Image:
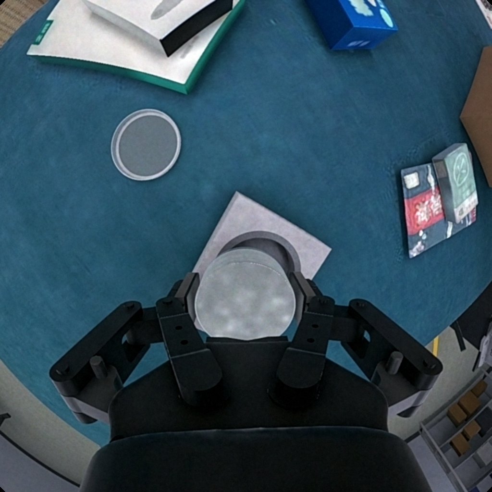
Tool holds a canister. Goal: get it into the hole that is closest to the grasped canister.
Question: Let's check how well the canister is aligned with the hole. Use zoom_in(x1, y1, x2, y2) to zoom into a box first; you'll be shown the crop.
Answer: zoom_in(120, 140, 330, 350)
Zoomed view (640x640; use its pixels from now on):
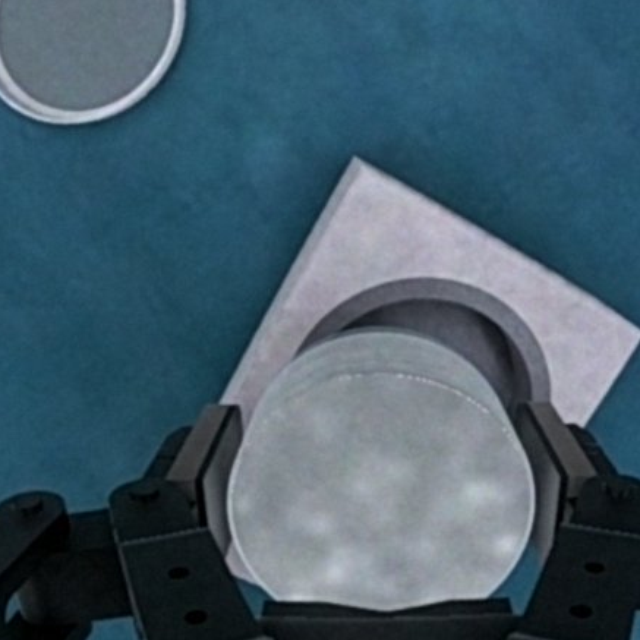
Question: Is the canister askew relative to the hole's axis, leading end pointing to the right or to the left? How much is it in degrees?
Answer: right, 3°
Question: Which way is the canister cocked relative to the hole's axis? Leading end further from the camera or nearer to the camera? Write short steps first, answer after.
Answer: If it were straight, the canister would be seen about 27° from end-on
It's seen about 25° from end-on
Its back end leans 27 - 25 = 2° nearer to the camera, so its leading end points further from the camera
So: further
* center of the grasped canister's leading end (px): [378, 448]
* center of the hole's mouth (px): [419, 411]
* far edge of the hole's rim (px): [444, 506]
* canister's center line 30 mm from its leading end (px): [381, 516]
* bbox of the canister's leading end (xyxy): [253, 327, 502, 553]
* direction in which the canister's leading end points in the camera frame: [-0.03, -0.26, 0.97]
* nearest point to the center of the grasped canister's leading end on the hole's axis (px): [431, 445]
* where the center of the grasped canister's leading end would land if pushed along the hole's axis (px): [371, 414]
